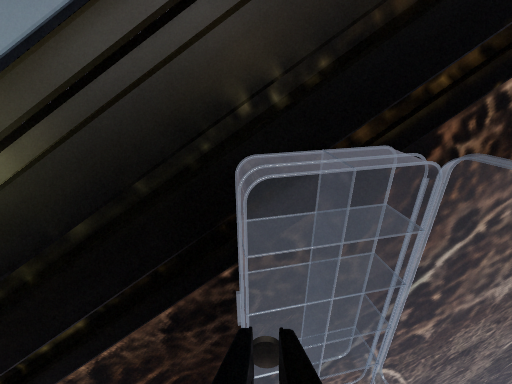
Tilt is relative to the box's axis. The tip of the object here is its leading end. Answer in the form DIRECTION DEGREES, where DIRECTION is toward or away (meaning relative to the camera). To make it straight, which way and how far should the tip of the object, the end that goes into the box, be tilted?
toward 12
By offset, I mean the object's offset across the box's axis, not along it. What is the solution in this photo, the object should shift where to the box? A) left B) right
B
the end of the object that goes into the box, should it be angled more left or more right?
left
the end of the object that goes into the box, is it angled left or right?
right
